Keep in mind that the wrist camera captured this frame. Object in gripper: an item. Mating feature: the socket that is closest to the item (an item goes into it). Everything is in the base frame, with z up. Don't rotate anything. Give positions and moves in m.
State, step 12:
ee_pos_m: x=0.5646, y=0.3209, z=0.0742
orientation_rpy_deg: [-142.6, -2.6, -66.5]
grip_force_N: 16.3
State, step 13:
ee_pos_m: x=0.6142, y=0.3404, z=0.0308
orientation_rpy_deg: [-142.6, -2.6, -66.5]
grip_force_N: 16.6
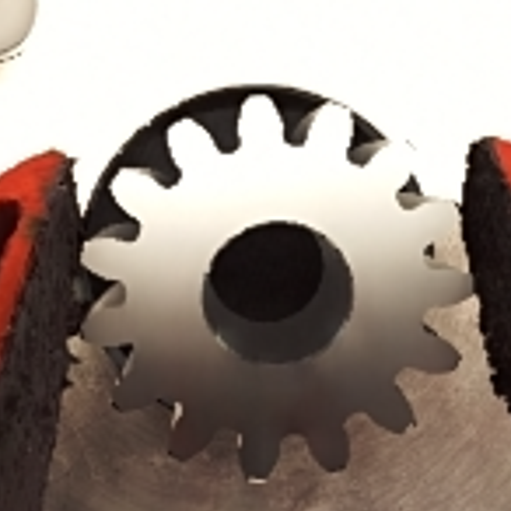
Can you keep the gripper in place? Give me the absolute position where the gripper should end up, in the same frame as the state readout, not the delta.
x=0.6142, y=0.3404, z=0.0308

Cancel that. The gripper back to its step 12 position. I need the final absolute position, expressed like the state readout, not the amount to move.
x=0.5646, y=0.3209, z=0.0742
